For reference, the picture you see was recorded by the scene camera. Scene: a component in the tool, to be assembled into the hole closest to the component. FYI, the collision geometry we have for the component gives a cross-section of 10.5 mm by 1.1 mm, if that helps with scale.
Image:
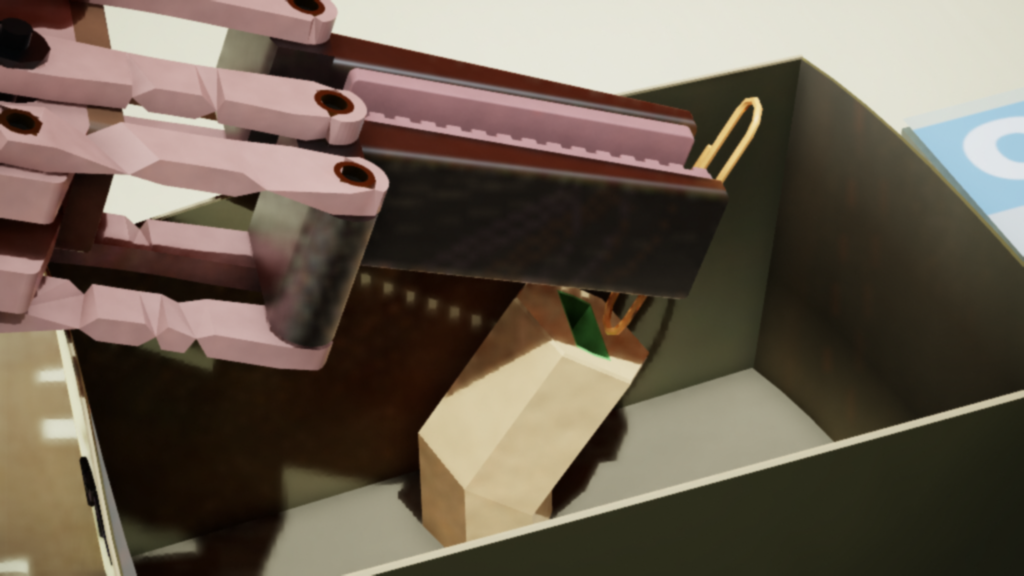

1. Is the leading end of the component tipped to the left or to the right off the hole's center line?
Right
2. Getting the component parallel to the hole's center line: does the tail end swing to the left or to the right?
Right
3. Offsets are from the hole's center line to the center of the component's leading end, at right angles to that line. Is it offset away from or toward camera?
Toward
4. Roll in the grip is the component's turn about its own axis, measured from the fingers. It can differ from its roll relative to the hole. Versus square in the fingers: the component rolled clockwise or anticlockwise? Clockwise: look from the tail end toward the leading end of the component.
Clockwise
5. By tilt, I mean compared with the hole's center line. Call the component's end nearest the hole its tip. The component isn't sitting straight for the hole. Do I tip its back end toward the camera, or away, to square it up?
Away
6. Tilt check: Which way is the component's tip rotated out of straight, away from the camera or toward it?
The tip is rotated 2.2° away from the camera.
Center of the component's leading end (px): (605, 328)
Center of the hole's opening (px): (583, 325)
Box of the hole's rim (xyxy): [558, 290, 609, 360]
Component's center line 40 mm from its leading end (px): (734, 135)
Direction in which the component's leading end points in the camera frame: [-0.48, 0.76, 0.44]
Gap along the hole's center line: 2.1 mm
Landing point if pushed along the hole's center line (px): (598, 338)
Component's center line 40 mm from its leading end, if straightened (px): (745, 139)
